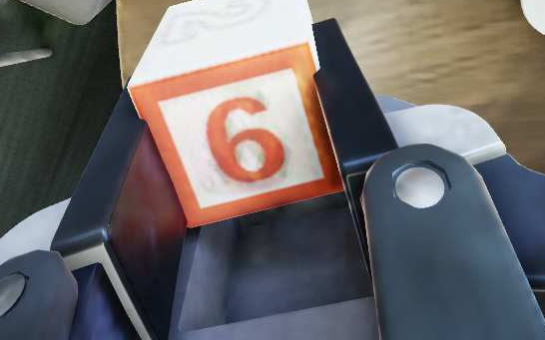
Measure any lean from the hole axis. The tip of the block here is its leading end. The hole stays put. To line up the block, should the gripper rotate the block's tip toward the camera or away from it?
Rotate the tip 2° toward the camera.

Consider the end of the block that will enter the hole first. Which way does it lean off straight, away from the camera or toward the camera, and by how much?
Away from the camera, 2°

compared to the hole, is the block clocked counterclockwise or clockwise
counterclockwise

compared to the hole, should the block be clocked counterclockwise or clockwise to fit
clockwise

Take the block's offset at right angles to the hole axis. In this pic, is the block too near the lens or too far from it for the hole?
Too far

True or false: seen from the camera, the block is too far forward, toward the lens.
False

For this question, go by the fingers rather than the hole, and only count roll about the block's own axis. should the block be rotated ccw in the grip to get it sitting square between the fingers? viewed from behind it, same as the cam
yes

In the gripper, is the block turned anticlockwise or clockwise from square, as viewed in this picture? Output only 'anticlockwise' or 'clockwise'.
clockwise

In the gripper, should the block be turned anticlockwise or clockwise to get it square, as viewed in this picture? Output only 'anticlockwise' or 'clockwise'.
anticlockwise
